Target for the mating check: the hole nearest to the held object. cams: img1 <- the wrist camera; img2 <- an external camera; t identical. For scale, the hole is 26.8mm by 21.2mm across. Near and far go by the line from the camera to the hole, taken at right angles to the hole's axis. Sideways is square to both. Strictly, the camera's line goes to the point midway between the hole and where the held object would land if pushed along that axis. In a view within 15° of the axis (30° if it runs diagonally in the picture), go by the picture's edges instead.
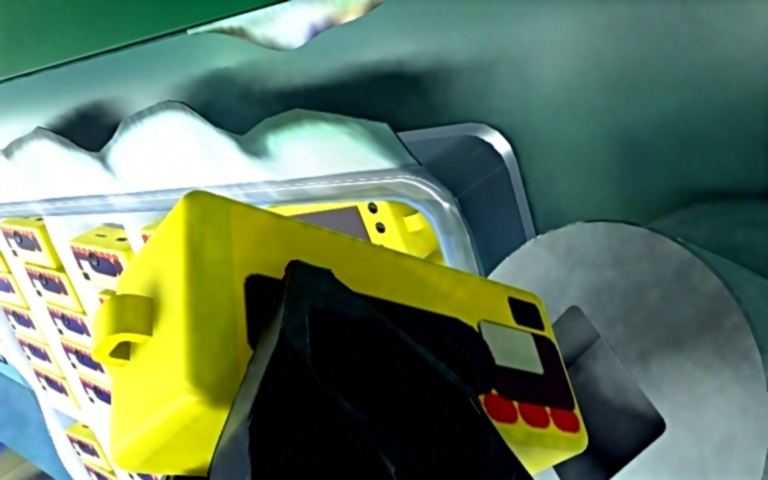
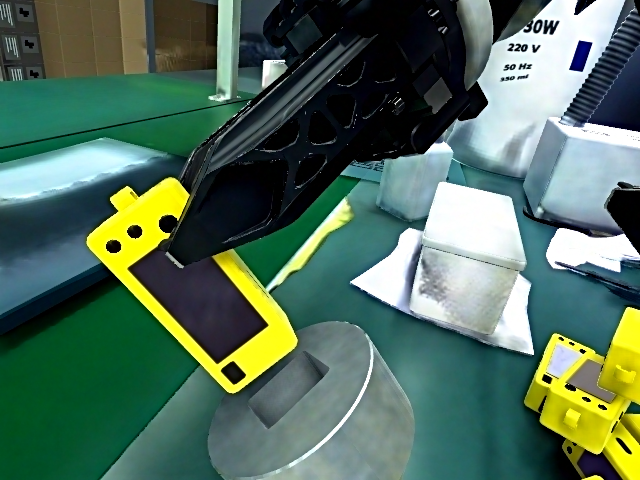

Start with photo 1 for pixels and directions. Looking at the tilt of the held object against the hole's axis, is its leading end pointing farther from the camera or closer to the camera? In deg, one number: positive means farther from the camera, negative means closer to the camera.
-3
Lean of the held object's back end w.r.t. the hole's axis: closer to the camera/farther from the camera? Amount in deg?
3° farther
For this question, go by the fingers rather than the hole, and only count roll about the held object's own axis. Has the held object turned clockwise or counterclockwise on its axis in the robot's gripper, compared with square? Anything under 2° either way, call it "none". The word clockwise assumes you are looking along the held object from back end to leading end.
Clockwise
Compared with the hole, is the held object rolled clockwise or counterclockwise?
Clockwise
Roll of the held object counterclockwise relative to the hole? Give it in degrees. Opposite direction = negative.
-15
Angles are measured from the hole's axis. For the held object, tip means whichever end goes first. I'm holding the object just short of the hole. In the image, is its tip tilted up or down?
Down
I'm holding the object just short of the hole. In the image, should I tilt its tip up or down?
Up
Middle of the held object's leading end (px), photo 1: [520, 393]
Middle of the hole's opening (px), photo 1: [575, 400]
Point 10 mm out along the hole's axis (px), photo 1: [539, 395]
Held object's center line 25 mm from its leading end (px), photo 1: [398, 370]
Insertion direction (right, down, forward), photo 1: [0.75, 0.22, 0.63]
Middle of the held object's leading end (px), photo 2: [262, 355]
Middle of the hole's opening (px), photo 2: [287, 386]
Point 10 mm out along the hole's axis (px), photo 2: [271, 365]
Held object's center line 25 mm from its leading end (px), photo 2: [213, 299]
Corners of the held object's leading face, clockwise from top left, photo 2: [228, 363], [288, 318], [301, 345], [232, 398]
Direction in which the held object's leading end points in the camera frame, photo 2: [0.54, 0.77, 0.34]
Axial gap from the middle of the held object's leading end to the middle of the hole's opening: 14.8 mm
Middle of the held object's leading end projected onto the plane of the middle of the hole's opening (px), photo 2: [287, 386]
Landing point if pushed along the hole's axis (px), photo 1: [575, 400]
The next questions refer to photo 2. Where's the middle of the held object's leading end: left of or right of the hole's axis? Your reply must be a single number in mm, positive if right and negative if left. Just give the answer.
-0.1
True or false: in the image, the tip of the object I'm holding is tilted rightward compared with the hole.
True
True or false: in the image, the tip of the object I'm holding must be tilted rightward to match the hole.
False
